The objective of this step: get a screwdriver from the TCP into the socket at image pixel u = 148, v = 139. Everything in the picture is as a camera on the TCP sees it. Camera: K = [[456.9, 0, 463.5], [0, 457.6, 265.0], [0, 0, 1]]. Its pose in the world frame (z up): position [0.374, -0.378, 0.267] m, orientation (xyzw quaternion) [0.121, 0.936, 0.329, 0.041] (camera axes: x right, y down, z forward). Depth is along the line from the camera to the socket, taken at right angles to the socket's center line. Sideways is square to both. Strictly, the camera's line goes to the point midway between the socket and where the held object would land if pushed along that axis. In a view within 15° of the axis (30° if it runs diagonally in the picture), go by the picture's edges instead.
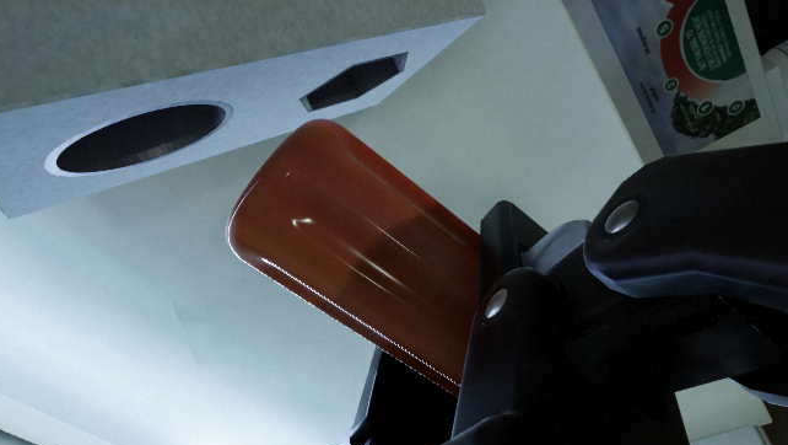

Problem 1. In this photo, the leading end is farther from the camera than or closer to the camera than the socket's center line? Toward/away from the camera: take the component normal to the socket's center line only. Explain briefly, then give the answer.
Leading end at (268, 174), socket at (148, 139)
Gap along the axis ≈ 18.6 mm
Pushed straight in, it lands at (214, 75)
Its miss has a component of 39.9 px closer to the camera
Scale that way ≈ 1.77 px/mm
Offset = 39.9 / 1.77 = 22.5 mm
Final answer: Closer

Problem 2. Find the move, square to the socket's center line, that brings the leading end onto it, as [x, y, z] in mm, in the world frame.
[24.9, 8.8, -7.5]

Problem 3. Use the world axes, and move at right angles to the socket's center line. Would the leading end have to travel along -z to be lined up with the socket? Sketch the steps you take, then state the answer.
Move right ≈ -15.7 mm, along [-0.82, 0.07, -0.56]
Move farther from the camera ≈ 22.5 mm, along [0.53, 0.44, -0.72]
z: -15.7 × -0.56 + 22.5 × -0.72 = -7.4 mm
Final answer: Yes

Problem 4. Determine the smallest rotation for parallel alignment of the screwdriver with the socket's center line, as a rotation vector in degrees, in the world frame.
[11, 12, -22]

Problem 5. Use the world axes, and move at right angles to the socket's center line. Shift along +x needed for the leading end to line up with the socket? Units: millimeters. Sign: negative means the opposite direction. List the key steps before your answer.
Move right ≈ -15.7 mm, along [-0.82, 0.07, -0.56]
Move farther from the camera ≈ 22.5 mm, along [0.53, 0.44, -0.72]
x: -15.7 × -0.82 + 22.5 × 0.53 = 24.8 mm
Final answer: 24.8

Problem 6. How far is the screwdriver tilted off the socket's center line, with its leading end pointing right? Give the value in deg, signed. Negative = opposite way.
-27

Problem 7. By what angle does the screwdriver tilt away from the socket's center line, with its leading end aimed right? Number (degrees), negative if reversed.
-27
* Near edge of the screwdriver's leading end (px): (264, 156)
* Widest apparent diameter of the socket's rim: 177 px
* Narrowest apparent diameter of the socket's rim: 47 px
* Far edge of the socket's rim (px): (163, 155)
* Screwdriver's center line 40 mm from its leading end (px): (440, 297)
